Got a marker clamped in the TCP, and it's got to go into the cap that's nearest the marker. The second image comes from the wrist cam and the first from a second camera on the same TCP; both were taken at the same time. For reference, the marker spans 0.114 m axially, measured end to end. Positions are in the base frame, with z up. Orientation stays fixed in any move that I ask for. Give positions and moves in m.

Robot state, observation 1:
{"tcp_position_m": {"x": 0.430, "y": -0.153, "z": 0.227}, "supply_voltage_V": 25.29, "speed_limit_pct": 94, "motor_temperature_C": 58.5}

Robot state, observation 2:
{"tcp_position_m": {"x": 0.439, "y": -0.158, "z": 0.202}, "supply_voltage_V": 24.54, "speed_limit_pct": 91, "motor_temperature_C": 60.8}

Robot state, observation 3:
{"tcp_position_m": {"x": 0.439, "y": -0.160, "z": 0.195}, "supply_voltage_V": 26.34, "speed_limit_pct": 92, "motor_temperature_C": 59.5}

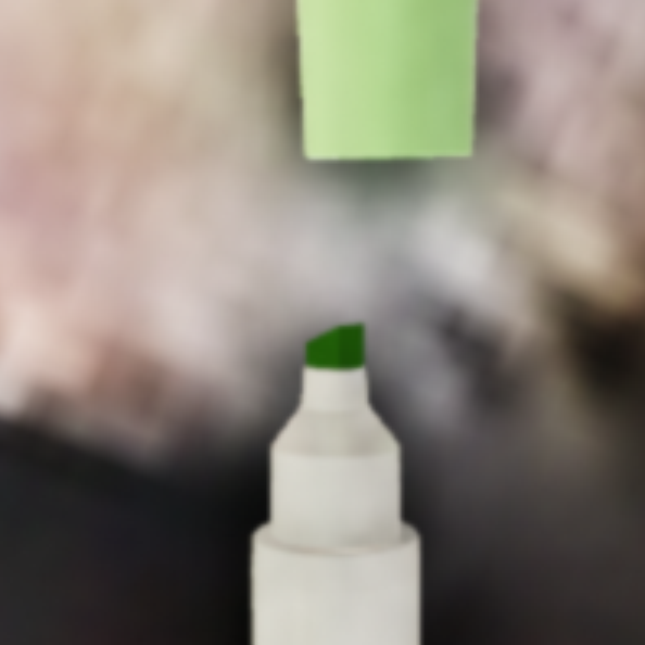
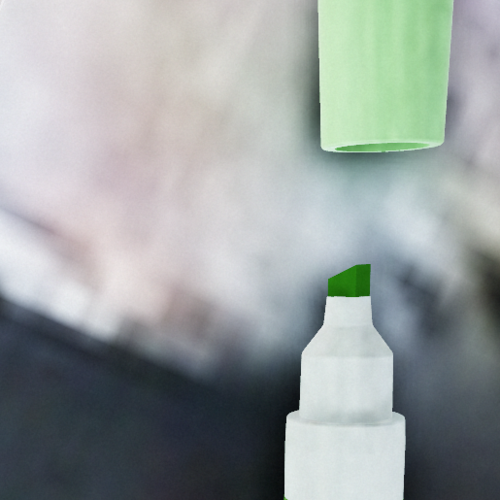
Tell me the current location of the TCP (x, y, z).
{"x": 0.439, "y": -0.160, "z": 0.195}
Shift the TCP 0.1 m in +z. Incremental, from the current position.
{"x": 0.000, "y": 0.000, "z": 0.100}
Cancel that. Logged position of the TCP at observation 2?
{"x": 0.439, "y": -0.158, "z": 0.202}
